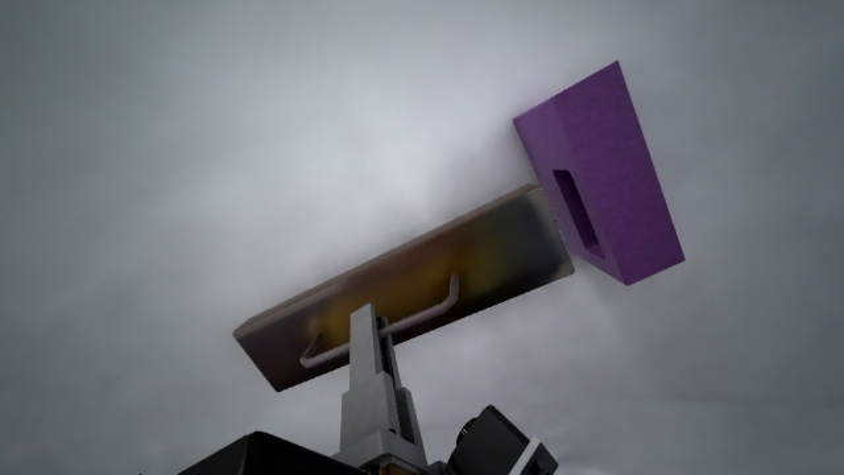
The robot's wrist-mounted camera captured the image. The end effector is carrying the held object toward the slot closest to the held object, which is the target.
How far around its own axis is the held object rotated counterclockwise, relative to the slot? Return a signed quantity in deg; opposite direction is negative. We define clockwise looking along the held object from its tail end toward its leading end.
0
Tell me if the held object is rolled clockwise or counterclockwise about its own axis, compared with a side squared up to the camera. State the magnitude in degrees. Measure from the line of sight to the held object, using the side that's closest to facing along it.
21° clockwise
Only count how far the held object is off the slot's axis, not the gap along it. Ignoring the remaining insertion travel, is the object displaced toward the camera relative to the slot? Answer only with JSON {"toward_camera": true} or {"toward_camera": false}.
{"toward_camera": true}
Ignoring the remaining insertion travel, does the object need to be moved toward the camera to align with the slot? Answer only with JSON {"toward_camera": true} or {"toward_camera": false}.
{"toward_camera": false}
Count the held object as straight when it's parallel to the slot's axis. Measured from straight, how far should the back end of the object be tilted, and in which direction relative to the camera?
3°, toward the camera
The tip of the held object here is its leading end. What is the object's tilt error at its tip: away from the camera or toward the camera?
The tip is off by 3° toward the camera.
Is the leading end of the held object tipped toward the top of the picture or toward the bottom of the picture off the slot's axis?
Down
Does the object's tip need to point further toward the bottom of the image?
No
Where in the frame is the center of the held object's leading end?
x=553, y=226
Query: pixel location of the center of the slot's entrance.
x=578, y=214
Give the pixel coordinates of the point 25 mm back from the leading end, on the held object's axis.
x=514, y=243
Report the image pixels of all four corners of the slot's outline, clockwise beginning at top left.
x=551, y=169, x=569, y=170, x=606, y=261, x=585, y=249
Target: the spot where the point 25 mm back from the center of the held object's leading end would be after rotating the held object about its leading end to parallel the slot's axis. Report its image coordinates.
x=515, y=245
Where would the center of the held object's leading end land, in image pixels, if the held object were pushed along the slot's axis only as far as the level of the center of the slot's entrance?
x=582, y=212
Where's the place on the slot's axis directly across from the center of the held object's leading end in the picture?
x=550, y=227
